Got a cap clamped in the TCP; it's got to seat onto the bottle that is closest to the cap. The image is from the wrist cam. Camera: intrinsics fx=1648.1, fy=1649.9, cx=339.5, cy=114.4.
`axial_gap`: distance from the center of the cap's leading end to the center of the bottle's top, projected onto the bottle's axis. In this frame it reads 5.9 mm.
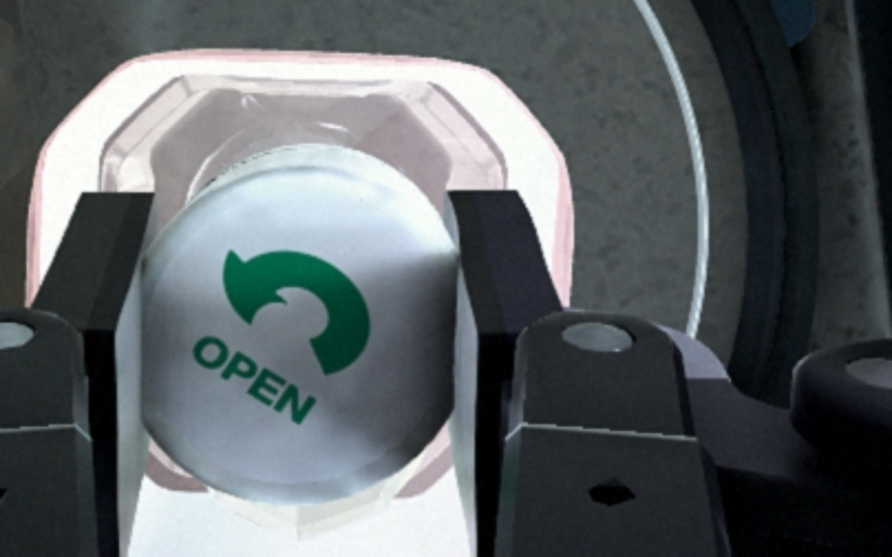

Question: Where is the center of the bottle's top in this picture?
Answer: (304, 419)
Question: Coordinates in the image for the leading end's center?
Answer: (306, 302)
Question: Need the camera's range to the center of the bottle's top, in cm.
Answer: 17.4 cm
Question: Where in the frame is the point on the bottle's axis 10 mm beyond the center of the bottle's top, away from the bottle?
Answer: (305, 437)
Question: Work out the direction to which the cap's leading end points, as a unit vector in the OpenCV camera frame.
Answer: [-0.02, -0.03, 1.00]
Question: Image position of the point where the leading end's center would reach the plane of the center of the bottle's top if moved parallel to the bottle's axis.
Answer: (306, 296)
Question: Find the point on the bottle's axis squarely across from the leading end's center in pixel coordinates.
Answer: (305, 429)
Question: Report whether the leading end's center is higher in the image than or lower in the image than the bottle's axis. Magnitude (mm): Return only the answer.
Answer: 13 mm higher
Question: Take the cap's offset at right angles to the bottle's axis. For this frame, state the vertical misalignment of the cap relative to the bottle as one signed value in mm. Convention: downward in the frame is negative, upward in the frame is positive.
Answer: +13 mm
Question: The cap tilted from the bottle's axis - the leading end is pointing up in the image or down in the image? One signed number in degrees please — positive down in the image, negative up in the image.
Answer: -1.9
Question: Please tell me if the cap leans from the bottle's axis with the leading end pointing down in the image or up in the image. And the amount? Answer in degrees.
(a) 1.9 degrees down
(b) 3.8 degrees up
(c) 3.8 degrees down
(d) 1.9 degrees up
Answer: d
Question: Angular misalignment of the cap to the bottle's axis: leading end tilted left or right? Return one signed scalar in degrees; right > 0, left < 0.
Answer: 0.7
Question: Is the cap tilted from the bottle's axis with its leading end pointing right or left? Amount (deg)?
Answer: 0.7 degrees right
